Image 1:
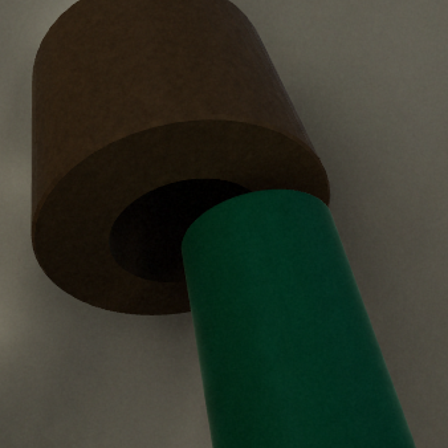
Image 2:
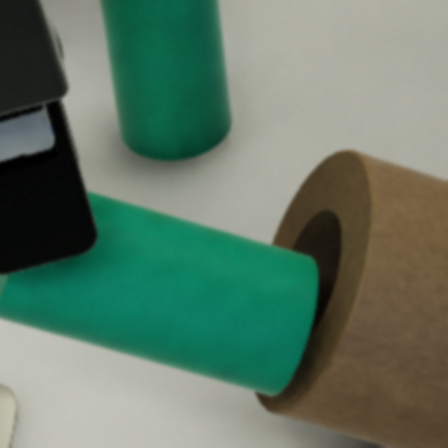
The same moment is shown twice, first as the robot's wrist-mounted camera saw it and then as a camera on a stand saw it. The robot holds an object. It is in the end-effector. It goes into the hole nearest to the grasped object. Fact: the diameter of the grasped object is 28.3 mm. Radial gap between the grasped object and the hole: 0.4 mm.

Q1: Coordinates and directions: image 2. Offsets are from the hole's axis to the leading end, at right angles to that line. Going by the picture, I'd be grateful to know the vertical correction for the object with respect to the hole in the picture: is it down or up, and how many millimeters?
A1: Up, 9.6 mm
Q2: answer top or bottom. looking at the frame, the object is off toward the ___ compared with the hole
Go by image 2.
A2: bottom
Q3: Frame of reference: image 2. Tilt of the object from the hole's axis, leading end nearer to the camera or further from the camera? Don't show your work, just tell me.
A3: nearer
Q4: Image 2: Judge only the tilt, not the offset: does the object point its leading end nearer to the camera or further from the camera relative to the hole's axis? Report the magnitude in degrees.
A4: nearer, 5 degrees
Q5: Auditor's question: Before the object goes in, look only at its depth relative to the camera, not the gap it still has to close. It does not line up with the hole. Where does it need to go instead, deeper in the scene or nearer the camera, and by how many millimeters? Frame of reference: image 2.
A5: Deeper in the scene, 7.1 mm
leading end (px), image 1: [257, 236]
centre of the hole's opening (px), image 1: [190, 235]
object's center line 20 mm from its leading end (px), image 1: [283, 336]
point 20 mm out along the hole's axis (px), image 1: [212, 330]
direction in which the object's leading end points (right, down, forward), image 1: [-0.20, -0.80, 0.56]
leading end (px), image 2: [292, 326]
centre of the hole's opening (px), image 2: [307, 280]
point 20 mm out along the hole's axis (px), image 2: [215, 251]
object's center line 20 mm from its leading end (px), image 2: [195, 298]
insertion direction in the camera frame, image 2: [0.93, 0.29, 0.22]
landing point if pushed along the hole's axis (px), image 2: [306, 330]
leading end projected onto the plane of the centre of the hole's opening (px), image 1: [253, 224]
